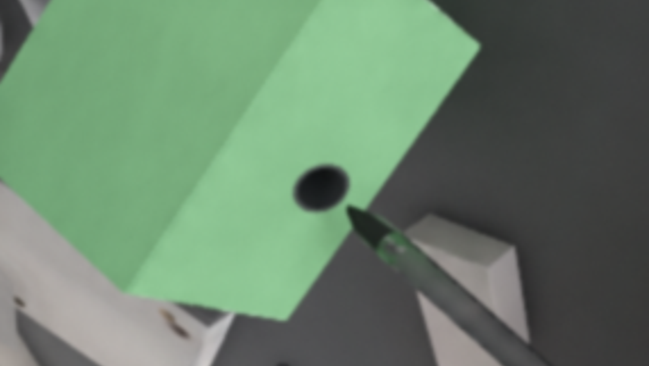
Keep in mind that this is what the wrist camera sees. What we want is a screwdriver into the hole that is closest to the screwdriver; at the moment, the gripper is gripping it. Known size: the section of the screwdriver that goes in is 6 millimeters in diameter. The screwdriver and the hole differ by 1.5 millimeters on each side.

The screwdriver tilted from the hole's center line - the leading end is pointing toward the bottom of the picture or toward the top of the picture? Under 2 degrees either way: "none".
none

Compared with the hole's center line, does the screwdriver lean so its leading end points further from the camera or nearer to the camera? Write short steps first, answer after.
If it were straight, the screwdriver would be seen about 50° from end-on
It's seen about 47° from end-on
Its rear end leans 50 - 47 = 3° nearer to the camera, so its leading end points further from the camera
Final answer: Further

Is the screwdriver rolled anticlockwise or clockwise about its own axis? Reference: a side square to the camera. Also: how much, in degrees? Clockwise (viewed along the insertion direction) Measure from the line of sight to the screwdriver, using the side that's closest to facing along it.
Anticlockwise, 18 degrees
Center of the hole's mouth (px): (322, 188)
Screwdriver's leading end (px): (349, 207)
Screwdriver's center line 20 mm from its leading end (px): (422, 272)
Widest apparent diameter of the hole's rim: 50 px
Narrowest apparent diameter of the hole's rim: 39 px
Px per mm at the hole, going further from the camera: 4.4
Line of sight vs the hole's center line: 49 degrees
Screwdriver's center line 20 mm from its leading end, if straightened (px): (425, 276)
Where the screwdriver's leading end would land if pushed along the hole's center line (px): (325, 186)
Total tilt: 4 degrees
